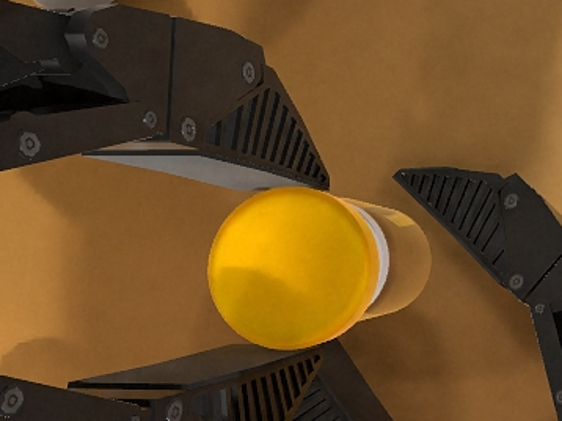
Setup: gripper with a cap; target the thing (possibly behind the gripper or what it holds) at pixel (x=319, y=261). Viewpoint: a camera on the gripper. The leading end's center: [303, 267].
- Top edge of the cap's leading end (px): [304, 190]
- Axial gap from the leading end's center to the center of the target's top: 13.1 mm
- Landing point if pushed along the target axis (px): [321, 266]
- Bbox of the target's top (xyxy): [258, 199, 381, 323]
